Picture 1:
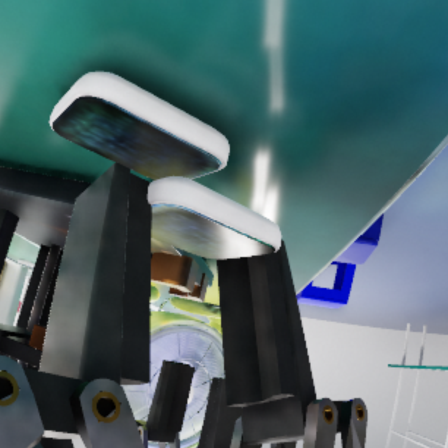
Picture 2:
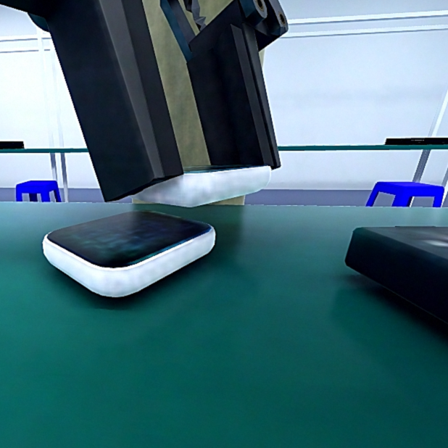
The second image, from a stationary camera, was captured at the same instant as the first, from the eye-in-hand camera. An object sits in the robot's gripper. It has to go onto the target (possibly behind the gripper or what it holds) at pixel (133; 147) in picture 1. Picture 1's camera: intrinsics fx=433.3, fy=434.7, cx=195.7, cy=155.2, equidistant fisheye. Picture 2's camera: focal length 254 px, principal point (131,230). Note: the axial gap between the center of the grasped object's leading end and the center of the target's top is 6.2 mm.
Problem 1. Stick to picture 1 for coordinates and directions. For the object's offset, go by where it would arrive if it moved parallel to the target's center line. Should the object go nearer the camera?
Yes

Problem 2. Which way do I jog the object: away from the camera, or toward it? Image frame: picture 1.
toward

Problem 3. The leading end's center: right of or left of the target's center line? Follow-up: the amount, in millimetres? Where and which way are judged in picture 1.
24 mm right

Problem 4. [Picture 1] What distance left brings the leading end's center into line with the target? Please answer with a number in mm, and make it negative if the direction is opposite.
24

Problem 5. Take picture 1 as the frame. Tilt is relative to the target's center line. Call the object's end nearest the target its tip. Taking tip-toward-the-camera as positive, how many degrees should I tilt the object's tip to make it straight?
3 degrees

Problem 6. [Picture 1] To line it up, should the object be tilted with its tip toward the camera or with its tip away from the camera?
Tilt it 3° with its tip toward the camera.

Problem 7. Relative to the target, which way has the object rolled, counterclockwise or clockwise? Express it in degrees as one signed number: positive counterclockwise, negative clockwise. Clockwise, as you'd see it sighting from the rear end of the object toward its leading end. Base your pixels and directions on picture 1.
-5

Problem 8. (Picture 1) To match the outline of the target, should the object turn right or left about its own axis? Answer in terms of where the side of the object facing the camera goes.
Left

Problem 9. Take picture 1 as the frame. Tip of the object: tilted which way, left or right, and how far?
2° to the left

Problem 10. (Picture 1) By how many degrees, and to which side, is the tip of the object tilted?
2° to the left

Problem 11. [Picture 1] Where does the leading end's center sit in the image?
(200,204)

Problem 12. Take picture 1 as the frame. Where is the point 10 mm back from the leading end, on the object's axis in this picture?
(194,235)

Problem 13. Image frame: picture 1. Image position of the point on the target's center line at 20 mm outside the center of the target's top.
(113,213)

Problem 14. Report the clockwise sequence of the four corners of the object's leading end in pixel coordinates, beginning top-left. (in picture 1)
(121,189), (179,167), (279,219), (214,231)

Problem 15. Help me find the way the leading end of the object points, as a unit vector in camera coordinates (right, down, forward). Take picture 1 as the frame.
[0.17, -0.88, 0.45]

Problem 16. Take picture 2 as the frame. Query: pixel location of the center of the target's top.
(132,229)

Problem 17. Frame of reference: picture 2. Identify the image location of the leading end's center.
(194,197)

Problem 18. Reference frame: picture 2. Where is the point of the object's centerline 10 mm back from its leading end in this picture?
(195,169)

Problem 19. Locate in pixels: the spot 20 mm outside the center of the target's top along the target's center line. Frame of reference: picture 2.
(131,162)

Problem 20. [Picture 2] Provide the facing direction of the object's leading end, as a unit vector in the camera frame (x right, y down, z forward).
[0.05, 0.96, 0.27]

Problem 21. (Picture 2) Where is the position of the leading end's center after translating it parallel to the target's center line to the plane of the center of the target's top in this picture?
(193,214)

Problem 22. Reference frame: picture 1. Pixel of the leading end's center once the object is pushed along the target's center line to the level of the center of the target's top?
(204,186)
